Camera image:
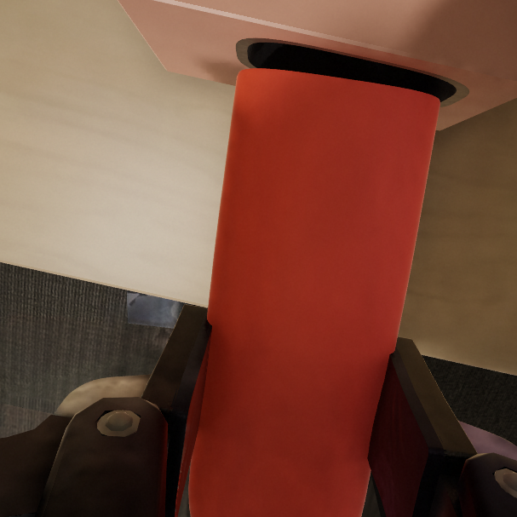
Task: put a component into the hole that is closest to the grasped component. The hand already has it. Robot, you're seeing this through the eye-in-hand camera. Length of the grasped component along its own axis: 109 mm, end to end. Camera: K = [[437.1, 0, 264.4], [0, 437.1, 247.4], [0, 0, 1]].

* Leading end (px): (336, 92)
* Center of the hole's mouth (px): (348, 76)
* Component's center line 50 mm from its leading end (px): (299, 329)
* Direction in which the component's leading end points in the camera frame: [0.14, -0.99, -0.09]
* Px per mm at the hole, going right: 4.8
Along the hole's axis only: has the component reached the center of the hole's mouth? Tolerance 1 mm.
No
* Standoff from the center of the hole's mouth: 5 mm
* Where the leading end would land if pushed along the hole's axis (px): (341, 68)
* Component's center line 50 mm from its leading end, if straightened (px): (284, 327)
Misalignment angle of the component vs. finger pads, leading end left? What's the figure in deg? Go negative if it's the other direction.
0.7
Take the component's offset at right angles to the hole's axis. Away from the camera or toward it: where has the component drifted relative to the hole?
Toward it
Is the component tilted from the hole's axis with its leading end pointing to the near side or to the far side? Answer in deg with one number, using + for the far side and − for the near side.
-0.6
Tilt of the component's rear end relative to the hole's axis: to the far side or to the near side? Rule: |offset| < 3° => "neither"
neither
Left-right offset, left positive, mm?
2 mm
